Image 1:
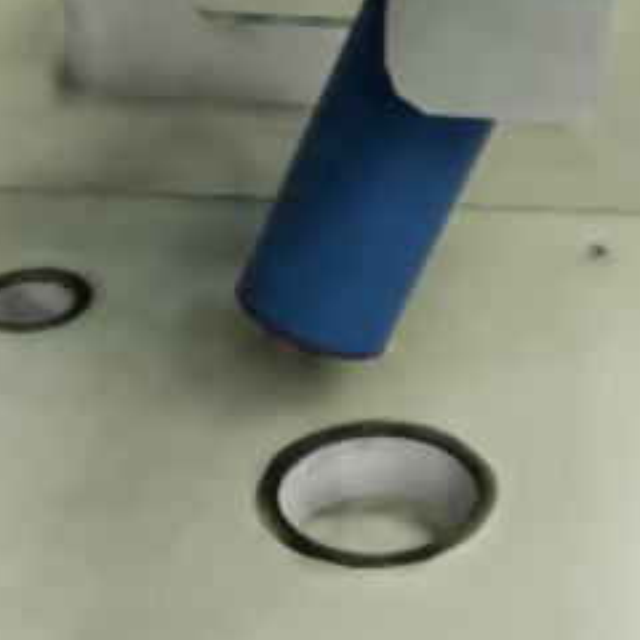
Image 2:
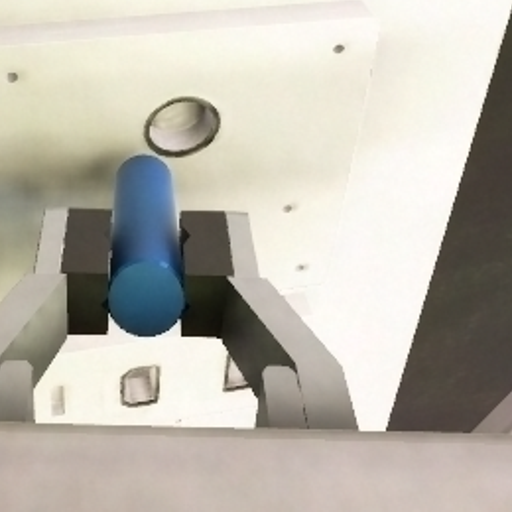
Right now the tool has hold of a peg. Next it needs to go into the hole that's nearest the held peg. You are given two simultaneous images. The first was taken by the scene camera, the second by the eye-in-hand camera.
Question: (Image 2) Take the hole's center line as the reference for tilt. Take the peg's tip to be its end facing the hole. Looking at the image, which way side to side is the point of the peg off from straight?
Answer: Right

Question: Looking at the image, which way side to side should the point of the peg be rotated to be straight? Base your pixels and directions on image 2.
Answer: Left

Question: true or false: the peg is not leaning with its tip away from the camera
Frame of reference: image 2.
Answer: false

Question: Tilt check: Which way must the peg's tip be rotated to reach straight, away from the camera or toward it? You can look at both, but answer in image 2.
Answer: The tip must be rotated 25° toward the camera.

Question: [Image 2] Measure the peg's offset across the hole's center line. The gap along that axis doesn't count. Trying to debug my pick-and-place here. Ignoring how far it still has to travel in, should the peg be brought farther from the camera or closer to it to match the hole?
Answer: Closer

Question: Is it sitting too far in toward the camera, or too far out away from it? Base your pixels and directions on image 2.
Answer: Too far out away from it

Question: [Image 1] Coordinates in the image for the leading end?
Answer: (310, 319)

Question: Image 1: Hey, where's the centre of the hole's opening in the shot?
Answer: (378, 489)

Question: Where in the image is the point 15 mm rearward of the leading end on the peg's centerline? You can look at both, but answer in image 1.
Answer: (372, 187)

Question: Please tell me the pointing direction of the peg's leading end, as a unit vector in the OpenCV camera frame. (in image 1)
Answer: [-0.47, 0.83, 0.29]

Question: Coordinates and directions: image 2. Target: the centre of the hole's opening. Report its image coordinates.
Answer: (181, 127)

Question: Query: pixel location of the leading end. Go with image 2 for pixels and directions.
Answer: (143, 182)

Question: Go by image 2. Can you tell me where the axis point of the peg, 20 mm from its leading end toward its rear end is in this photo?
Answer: (144, 221)

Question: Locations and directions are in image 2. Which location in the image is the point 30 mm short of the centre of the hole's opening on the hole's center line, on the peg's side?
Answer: (209, 218)

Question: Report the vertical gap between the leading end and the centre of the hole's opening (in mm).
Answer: 11.0

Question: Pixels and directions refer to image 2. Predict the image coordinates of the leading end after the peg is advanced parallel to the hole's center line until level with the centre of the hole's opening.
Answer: (137, 151)

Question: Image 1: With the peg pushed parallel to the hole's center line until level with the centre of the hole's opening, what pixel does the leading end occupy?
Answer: (312, 410)
